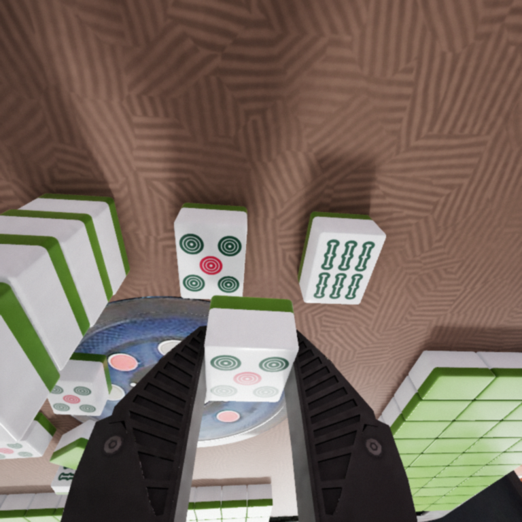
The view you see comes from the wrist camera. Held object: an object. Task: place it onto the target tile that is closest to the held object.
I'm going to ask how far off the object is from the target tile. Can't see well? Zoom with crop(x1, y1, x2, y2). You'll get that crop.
crop(130, 170, 410, 450)
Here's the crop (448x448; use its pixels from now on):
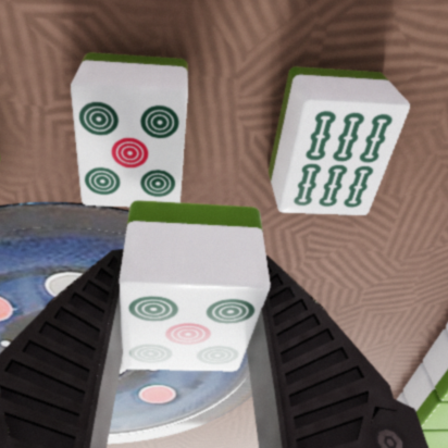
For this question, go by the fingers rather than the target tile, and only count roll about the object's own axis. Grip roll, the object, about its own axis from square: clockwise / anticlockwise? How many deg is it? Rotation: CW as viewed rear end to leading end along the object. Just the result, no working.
2 degrees clockwise
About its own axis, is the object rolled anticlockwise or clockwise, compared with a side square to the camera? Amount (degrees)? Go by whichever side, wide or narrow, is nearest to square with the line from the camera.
4 degrees clockwise
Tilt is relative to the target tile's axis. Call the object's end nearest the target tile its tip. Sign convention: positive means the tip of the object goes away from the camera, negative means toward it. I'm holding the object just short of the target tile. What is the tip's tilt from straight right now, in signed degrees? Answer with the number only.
-7
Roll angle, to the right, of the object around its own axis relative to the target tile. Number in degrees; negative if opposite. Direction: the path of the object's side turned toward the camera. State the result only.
+1
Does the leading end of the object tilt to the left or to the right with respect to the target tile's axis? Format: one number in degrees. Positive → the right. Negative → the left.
0
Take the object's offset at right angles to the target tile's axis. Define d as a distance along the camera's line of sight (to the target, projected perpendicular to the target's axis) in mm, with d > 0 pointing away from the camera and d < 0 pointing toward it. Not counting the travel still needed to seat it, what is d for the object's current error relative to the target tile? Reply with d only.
18
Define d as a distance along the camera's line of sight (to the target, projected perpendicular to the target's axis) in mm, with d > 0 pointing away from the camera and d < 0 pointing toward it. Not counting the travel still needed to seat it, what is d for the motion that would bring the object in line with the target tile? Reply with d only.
-18
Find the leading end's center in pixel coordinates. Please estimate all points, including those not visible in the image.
x=188, y=254
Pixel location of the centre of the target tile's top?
x=130, y=153
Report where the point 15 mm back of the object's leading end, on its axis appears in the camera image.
x=188, y=299
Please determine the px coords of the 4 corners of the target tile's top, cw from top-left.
x=68, y=82, x=188, y=89, x=179, y=210, x=80, y=207
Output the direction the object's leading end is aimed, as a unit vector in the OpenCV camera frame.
[-0.03, -0.66, 0.76]
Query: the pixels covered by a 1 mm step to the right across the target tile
3.0
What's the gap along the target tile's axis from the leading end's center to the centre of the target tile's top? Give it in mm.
26 mm
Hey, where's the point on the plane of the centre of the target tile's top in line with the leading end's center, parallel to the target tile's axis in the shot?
x=188, y=198
